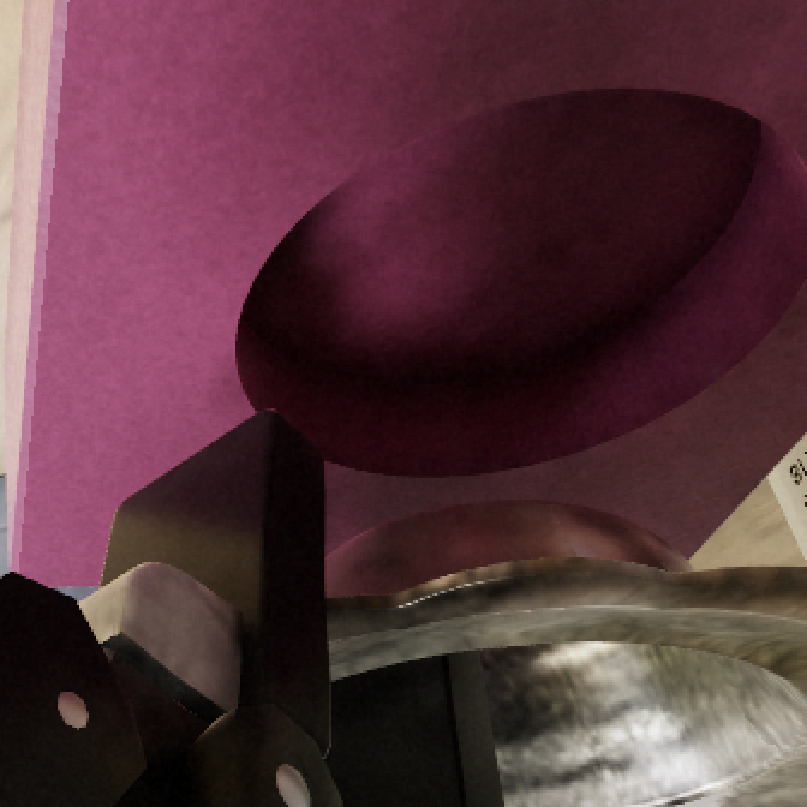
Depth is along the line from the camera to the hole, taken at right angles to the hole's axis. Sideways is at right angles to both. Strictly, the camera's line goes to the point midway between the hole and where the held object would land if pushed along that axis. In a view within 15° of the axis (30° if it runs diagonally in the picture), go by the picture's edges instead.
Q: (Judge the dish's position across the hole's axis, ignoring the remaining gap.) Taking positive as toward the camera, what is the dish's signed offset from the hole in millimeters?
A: -29.3 mm
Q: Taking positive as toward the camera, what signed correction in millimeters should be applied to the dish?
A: +29.3 mm
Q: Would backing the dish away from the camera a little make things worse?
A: Yes
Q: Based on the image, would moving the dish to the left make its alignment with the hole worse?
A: Yes
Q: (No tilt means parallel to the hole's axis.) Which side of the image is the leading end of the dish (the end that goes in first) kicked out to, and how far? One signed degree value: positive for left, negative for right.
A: -7°
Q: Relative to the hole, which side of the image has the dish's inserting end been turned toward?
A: Right
